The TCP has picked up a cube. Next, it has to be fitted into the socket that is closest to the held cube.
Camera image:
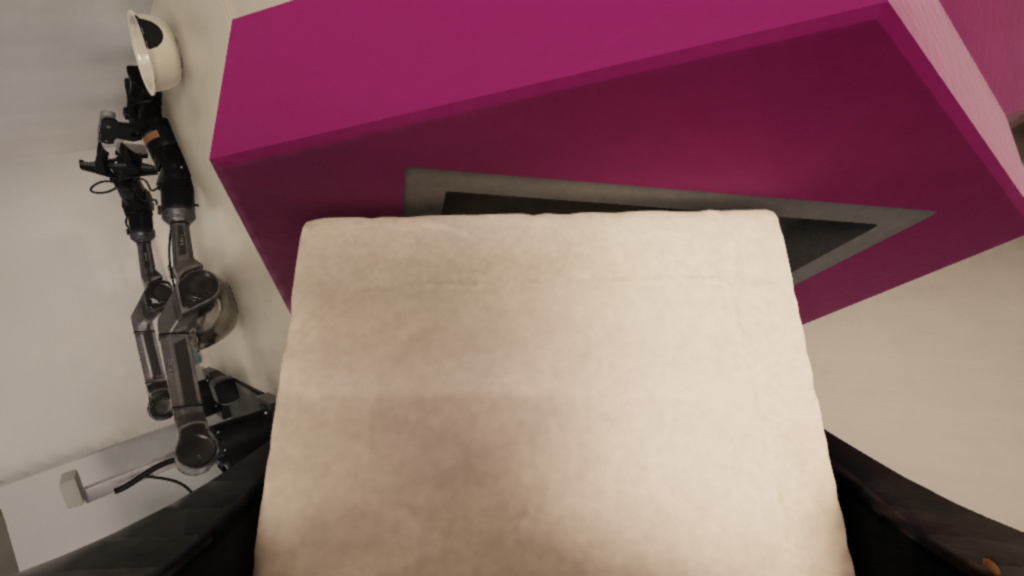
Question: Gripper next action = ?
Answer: Swing the cube's tail end 4° away from the camera, pivoting on its leading end. Twist it 12° clockwise, as seen from its tail end. Shift the cube 15.6 mm right and 4.3 mm away from the camera. Then slide it straight in.

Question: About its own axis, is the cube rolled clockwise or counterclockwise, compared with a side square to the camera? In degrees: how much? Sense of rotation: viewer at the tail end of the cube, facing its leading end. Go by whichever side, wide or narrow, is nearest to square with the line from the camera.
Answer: 2° clockwise
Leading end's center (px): [534, 299]
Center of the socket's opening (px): [601, 284]
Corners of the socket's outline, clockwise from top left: [446, 191], [879, 224], [680, 332], [419, 324]
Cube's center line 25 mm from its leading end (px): [538, 407]
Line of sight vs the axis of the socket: 71°
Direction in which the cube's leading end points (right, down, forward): [-0.02, -0.92, 0.39]
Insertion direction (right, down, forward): [-0.02, -0.95, 0.32]
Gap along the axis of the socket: 4.1 mm
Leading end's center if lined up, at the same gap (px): [602, 301]
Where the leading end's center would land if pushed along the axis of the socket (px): [534, 282]
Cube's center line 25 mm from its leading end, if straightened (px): [538, 409]
